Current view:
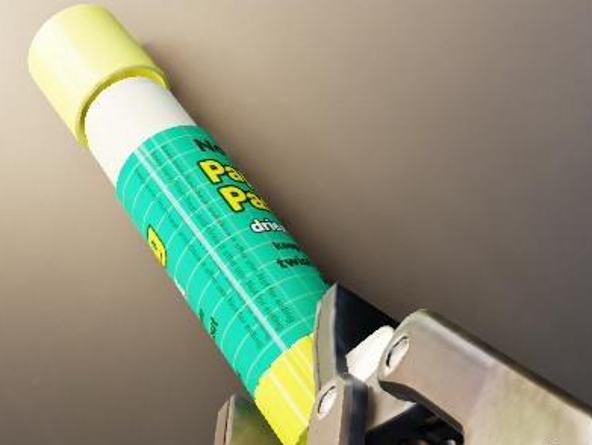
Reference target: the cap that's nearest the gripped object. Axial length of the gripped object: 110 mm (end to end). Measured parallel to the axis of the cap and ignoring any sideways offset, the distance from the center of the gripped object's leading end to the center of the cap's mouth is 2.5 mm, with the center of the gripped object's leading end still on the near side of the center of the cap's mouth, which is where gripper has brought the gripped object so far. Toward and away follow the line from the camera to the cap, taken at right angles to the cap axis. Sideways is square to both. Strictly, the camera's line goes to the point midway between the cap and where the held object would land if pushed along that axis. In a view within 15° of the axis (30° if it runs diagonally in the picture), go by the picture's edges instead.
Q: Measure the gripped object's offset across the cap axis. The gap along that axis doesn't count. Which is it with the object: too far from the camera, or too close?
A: Too close to the camera, 1.9 mm.

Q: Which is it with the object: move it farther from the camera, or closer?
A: Move it farther from the camera, 1.9 mm.

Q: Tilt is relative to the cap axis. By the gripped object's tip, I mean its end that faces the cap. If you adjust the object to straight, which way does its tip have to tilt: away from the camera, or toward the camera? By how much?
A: Toward the camera, 3 degrees

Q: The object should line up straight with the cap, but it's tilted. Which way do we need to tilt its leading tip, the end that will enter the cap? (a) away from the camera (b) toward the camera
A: b

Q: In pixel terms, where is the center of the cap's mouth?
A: (123, 111)

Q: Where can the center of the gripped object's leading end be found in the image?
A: (124, 113)

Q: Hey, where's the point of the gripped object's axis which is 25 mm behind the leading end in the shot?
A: (167, 172)

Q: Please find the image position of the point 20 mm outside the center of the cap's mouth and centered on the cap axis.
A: (160, 157)

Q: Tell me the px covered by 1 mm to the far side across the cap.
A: 2.4

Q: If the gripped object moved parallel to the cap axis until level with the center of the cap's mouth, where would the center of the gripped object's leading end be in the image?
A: (120, 108)

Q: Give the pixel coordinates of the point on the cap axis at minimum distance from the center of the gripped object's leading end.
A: (128, 116)
